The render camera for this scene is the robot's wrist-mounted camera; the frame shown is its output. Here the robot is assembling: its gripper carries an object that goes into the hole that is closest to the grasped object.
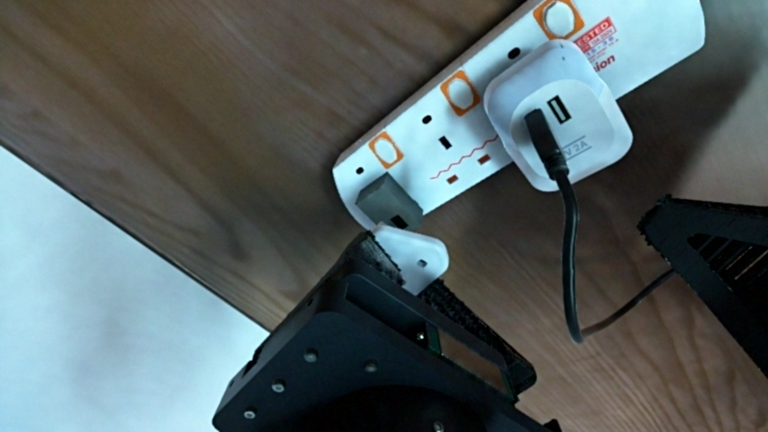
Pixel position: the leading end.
(385, 225)

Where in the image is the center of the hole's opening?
(399, 222)

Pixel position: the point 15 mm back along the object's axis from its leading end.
(381, 240)

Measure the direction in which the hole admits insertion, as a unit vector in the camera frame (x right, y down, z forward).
[0.16, -0.59, 0.79]

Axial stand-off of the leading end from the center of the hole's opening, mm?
11.9 mm

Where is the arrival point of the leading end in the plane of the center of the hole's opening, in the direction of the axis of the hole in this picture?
(388, 213)

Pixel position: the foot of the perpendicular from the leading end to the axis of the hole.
(396, 234)

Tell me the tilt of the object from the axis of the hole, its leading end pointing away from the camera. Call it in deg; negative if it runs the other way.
+1

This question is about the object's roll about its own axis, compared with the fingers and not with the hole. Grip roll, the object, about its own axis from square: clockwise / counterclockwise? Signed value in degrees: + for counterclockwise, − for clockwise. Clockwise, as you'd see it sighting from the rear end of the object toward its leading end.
+5

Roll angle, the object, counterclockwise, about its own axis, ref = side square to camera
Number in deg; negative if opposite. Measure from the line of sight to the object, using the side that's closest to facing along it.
-23

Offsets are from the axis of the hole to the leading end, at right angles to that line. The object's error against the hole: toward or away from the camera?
Toward

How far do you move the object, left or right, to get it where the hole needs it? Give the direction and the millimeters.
8.1 mm right

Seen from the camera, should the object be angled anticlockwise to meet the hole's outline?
No

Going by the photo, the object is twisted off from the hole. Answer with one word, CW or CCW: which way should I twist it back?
CW
